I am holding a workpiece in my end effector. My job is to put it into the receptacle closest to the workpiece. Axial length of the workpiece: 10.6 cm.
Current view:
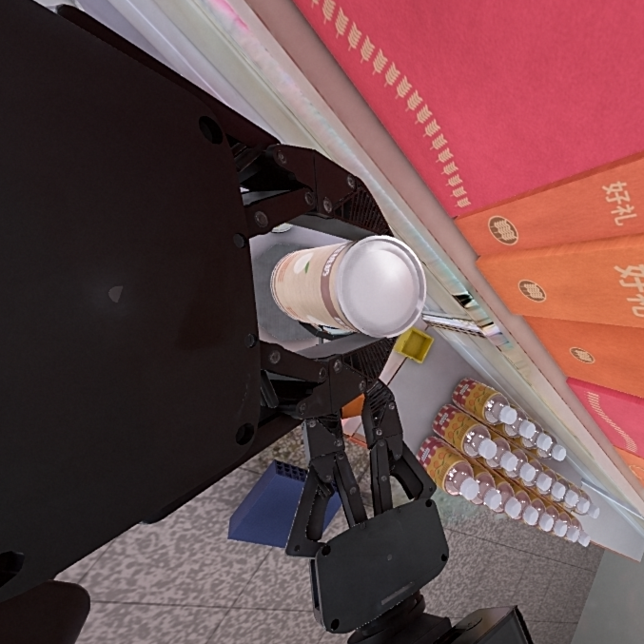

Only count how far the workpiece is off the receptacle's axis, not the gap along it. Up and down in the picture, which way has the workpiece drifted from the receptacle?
Up
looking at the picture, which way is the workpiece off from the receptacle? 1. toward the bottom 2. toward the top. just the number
2
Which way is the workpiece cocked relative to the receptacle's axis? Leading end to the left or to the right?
left
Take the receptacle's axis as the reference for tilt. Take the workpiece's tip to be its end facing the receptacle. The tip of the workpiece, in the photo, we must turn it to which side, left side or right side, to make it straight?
right
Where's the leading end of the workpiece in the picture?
(313, 286)
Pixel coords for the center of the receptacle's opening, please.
(340, 298)
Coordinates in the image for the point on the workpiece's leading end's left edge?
(270, 286)
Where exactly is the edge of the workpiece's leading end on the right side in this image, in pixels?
(349, 286)
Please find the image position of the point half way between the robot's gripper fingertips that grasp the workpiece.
(380, 287)
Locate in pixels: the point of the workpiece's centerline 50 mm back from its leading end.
(342, 287)
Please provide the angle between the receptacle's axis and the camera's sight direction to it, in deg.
12°
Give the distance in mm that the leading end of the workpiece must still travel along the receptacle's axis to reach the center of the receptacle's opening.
Can't tell exactly when looking along the axis: probably 0 to 24 mm. A look from the side would help.
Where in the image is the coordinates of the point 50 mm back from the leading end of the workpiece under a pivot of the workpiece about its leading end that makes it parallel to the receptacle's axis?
(325, 286)
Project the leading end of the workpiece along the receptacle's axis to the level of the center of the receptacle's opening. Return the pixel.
(312, 286)
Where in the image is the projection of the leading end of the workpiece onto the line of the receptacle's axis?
(343, 299)
